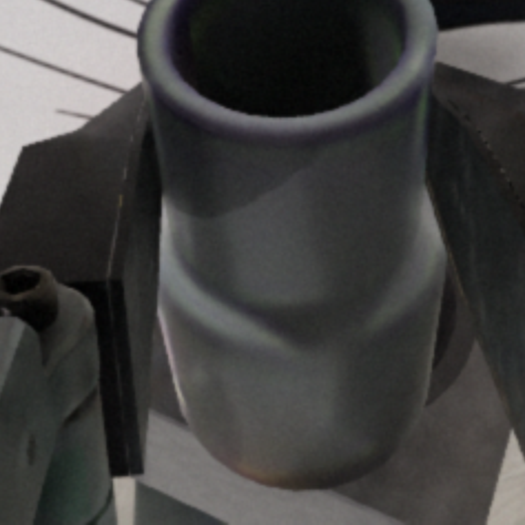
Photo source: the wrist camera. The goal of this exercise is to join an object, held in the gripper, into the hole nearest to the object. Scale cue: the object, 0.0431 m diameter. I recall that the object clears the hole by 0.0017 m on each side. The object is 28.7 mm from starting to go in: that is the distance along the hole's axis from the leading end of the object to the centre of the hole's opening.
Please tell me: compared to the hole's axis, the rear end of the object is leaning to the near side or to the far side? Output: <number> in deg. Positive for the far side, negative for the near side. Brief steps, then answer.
If it were straight, the object would be seen about 25° from end-on
It's seen about 28° from end-on
Its rear end leans 28 - 25 = 3° to the far side, so its leading end points to the near side
Answer: +3
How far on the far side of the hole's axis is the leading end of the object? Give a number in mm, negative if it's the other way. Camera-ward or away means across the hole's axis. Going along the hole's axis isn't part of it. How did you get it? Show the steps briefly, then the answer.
Leading end at (300, 363), hole at (345, 295)
Gap along the axis ≈ 28.7 mm
Pushed straight in, it lands at (290, 427)
Its miss has a component of 140.5 px to the near side
Scale that way ≈ 4.64 px/mm
Offset = 140.5 / 4.64 = 30.3 mm
Answer: -30.3
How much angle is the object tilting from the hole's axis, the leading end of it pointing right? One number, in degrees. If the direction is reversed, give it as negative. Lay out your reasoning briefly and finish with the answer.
Leading end at (300, 363)
50 mm back along its center line: (291, 183)
If it were straight, that would be at (327, 202)
The difference has a component of 39.0 px left
At about 7.52 px/mm, that's 39.0 / 7.52 = 5.2 mm
Its rear end leans asin(5.2 / 50) = 6° that way, so its leading end points right
Answer: +6
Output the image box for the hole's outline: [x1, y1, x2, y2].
[234, 202, 455, 403]
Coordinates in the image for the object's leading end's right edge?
(428, 386)
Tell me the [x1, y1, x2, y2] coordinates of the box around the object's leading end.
[175, 257, 429, 490]
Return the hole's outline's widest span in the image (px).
224 px
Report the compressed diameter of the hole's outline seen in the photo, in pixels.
198 px
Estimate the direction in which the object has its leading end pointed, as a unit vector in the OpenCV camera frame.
[0.07, 0.69, 0.72]
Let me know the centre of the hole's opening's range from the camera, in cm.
21.7 cm
